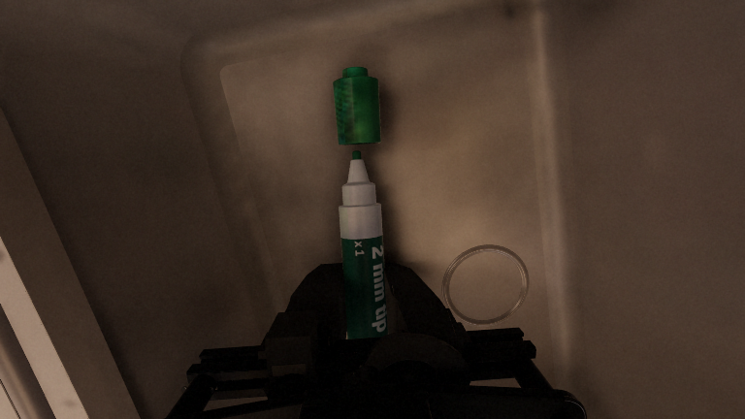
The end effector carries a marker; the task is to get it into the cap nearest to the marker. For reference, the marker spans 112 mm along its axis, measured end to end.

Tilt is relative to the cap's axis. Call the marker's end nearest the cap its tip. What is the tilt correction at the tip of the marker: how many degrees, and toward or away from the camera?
7° toward the camera
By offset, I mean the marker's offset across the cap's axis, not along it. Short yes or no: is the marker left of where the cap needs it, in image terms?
Yes
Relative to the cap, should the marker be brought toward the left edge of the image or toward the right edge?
It should be brought toward the right edge.
